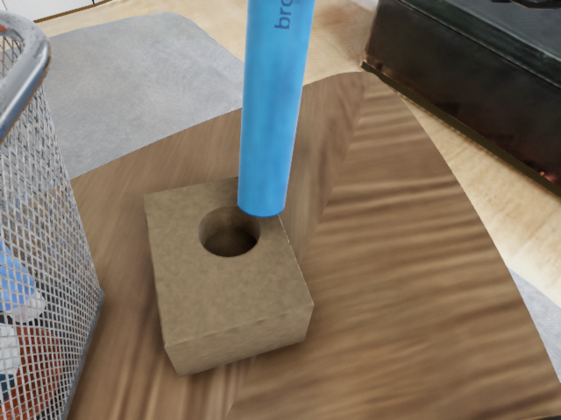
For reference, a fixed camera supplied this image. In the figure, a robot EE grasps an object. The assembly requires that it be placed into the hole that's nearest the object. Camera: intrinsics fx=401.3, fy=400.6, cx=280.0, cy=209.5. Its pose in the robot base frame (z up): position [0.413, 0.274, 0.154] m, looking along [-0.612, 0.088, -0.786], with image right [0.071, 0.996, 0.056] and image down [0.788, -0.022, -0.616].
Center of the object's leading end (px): (261,203)
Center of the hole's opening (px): (229,230)
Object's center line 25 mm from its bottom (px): (267,141)
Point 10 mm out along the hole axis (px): (228,213)
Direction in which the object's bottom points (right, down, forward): [-0.11, 0.82, 0.57]
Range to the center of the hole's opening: 14.8 cm
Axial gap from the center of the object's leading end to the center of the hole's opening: 7 mm
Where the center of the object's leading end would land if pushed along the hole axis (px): (260,216)
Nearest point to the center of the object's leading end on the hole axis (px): (228,218)
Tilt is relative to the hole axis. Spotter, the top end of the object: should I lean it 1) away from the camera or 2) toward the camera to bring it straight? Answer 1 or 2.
2
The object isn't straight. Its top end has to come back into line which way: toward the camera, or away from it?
toward
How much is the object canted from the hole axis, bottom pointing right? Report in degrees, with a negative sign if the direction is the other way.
-4
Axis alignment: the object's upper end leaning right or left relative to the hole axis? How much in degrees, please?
4° right
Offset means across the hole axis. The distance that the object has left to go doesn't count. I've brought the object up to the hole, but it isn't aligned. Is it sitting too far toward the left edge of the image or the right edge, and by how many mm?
The right edge, 12 mm
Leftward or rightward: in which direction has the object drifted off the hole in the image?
Rightward
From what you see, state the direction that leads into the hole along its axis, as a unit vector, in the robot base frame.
[0.00, 0.00, -1.00]
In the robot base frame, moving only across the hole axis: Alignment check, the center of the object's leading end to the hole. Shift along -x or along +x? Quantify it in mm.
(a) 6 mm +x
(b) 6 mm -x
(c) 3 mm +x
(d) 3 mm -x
a
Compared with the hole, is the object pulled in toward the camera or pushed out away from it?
Pushed out
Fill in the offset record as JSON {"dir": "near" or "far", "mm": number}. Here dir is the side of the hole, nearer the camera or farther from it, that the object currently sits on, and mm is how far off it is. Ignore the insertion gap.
{"dir": "far", "mm": 6}
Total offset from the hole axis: 13 mm
